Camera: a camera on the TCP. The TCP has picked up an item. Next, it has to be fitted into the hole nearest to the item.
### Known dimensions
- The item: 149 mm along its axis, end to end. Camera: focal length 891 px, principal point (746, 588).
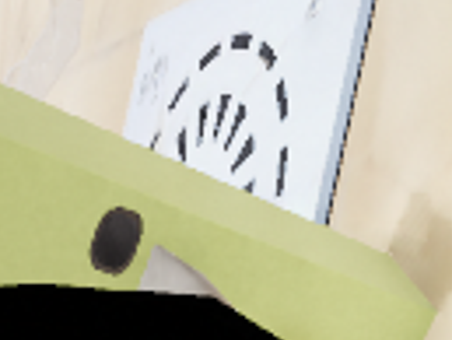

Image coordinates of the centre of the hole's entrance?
(116, 241)
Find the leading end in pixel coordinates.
(149, 268)
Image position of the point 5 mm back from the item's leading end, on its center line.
(167, 283)
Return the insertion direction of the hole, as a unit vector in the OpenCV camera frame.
[-0.58, -0.63, 0.52]
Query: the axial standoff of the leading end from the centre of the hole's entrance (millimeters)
24.4
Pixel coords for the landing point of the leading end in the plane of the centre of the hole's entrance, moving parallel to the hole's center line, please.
(113, 198)
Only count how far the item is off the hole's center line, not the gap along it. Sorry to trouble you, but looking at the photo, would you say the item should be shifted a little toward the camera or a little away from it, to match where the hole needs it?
away
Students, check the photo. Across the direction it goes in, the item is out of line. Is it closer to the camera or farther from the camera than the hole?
Closer
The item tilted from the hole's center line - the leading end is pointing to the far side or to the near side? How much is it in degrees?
5° to the near side
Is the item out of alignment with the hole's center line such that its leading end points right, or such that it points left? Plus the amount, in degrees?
14° left
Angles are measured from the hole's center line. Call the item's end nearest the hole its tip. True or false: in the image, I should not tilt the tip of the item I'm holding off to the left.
True
